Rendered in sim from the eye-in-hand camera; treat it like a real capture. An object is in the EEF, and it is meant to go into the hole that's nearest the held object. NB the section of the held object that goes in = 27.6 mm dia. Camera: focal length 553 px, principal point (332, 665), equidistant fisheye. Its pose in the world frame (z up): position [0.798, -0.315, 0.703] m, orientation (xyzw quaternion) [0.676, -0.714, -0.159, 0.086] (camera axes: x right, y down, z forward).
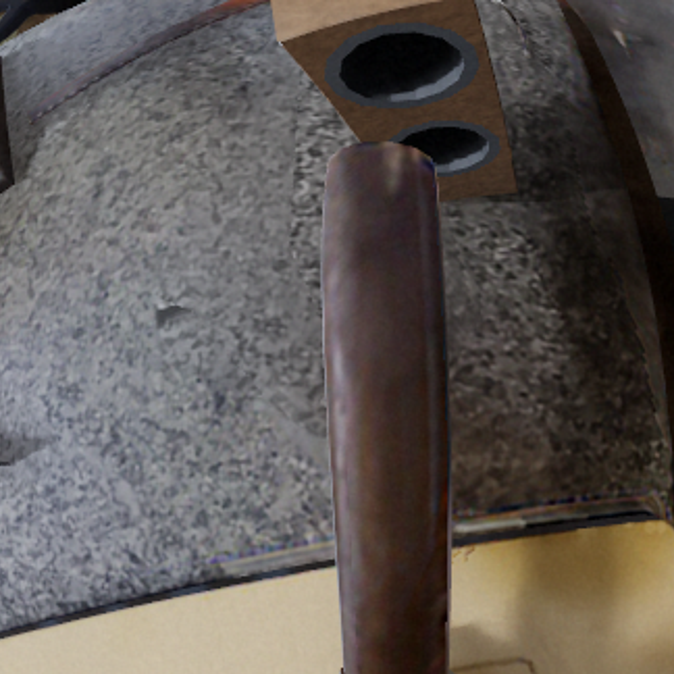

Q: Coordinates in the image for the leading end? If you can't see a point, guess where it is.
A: (380, 166)
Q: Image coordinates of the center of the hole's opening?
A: (402, 69)
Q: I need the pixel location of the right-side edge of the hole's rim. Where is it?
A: (464, 64)
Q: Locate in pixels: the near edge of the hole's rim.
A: (395, 32)
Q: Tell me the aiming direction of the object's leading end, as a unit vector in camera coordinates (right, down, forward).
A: [-0.01, -0.94, -0.34]
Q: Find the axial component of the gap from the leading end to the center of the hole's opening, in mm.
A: 25.2
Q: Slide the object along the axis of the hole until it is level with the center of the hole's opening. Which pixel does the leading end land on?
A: (366, 93)
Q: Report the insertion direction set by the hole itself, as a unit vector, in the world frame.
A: [1.00, 0.05, 0.00]
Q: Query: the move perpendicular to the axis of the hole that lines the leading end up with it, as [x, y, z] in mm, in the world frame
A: [0.4, -8.8, 9.8]
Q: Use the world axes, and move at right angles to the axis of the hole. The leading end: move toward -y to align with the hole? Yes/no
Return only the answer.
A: yes
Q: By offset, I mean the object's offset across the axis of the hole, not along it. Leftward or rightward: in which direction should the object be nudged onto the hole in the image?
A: Rightward
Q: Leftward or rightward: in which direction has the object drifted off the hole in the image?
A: Leftward
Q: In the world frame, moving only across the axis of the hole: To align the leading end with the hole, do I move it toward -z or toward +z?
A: +z
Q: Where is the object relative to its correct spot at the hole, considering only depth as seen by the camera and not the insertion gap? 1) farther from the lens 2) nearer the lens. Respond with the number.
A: 1
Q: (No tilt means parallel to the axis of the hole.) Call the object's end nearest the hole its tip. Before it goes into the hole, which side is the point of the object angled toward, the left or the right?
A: It's angled toward the right.
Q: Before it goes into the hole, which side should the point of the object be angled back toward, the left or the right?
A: It should be angled back toward the left.
